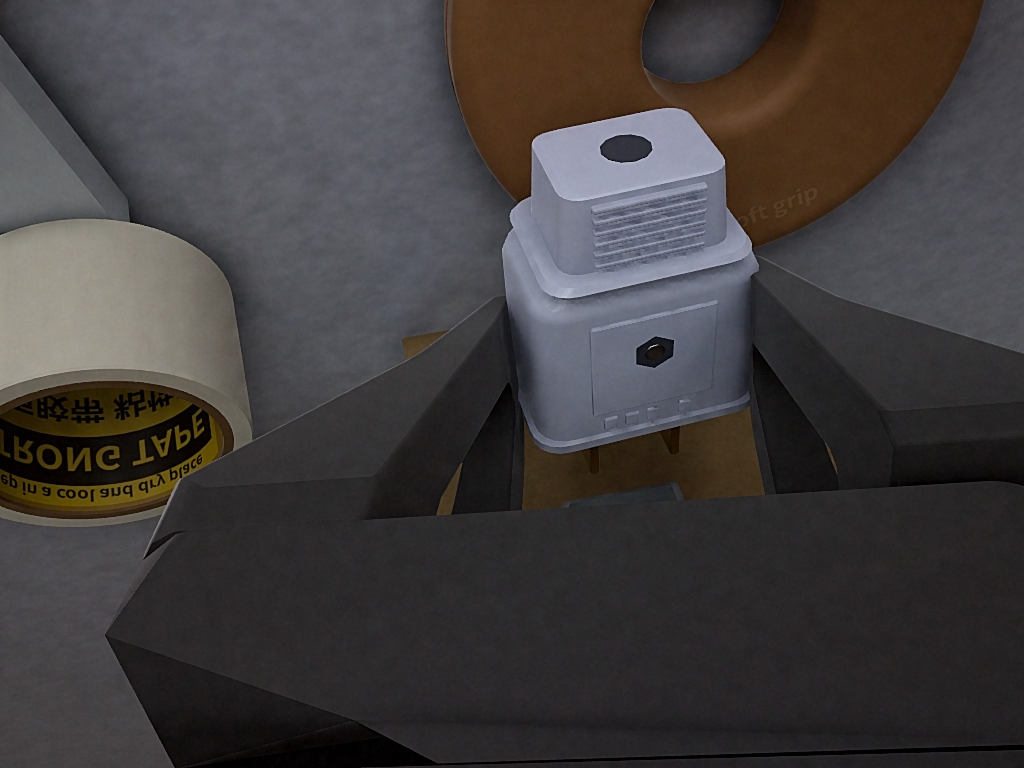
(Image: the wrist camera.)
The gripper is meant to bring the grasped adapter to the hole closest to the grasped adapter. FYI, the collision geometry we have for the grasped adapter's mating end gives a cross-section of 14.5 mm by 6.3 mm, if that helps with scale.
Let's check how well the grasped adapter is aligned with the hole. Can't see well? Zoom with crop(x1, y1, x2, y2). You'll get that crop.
crop(400, 180, 840, 620)
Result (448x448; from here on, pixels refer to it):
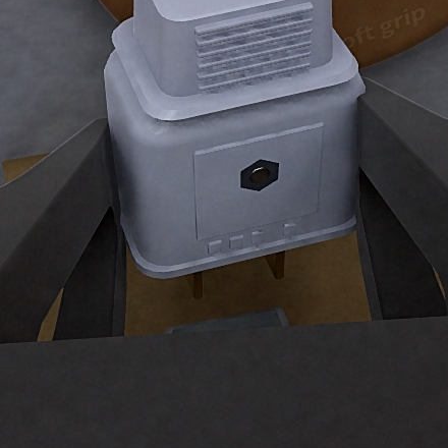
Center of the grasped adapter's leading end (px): x=233, y=275
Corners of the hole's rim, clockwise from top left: x=171, y=329, x=276, y=310, x=293, y=352, x=184, y=373
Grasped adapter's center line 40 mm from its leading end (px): x=231, y=66
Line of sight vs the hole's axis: 41 deg
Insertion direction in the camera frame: [0.07, 0.74, 0.67]
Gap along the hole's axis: 11.6 mm
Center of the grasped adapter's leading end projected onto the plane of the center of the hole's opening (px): x=233, y=326

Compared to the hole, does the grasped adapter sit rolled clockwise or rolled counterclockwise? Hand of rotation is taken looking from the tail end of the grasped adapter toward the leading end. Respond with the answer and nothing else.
Counterclockwise

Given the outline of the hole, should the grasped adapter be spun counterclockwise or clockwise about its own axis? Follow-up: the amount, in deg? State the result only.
Clockwise, 4 deg

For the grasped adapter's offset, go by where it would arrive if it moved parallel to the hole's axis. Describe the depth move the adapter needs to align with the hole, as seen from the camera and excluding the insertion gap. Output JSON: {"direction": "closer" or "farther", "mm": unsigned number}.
{"direction": "closer", "mm": 3.2}

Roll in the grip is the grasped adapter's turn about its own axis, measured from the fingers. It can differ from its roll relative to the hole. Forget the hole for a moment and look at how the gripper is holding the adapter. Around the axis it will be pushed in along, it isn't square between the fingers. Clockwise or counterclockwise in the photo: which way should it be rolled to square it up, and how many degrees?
clockwise, 16 degrees

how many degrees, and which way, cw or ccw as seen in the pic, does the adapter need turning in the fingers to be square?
16° cw

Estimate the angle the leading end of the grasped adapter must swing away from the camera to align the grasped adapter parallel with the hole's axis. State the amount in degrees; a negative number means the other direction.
-1

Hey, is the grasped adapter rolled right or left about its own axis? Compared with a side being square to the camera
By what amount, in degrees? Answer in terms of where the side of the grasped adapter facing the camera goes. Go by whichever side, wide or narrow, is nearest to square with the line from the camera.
Right, 18 deg

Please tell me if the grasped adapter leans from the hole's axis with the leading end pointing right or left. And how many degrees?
Right, 1 deg
